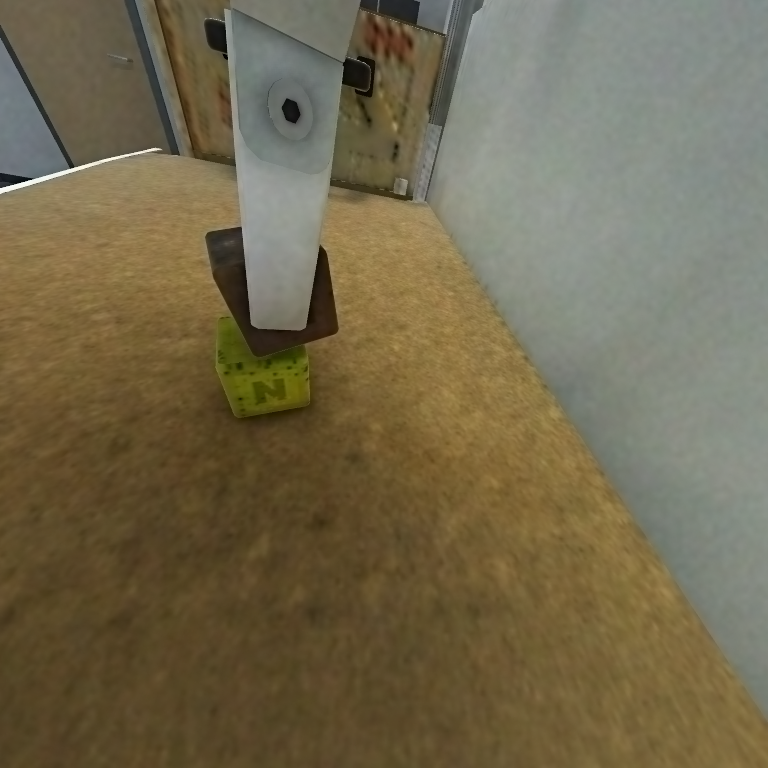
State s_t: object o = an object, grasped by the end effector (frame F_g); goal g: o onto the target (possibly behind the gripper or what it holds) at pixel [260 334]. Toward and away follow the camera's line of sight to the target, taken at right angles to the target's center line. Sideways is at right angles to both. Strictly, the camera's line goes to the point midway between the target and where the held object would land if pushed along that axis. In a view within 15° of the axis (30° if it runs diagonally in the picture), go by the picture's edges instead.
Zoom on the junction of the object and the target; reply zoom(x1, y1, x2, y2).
zoom(170, 180, 420, 430)
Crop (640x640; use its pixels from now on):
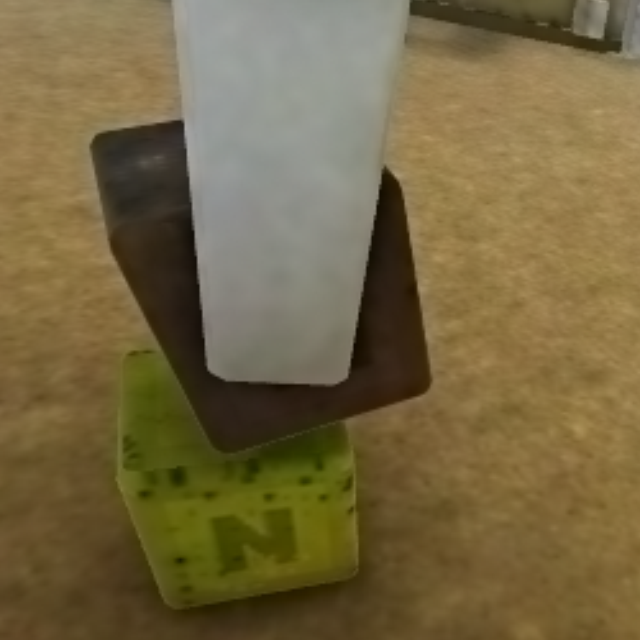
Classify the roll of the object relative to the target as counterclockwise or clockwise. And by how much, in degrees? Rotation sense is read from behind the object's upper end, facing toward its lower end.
6° counterclockwise
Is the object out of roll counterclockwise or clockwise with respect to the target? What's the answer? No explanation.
counterclockwise
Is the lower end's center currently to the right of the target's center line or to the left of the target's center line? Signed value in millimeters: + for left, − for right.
-13
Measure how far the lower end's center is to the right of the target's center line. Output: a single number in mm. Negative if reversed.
13
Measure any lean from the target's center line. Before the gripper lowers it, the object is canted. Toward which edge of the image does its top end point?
Left
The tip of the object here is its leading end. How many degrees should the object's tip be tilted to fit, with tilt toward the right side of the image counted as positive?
-10°
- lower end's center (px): (306, 369)
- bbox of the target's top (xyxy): [116, 336, 351, 475]
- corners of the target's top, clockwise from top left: (120, 346), (319, 336), (351, 449), (116, 475)
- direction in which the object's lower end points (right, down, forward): [0.00, 0.65, 0.76]
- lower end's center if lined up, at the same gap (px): (227, 370)
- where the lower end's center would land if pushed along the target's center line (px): (308, 394)
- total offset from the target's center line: 13 mm
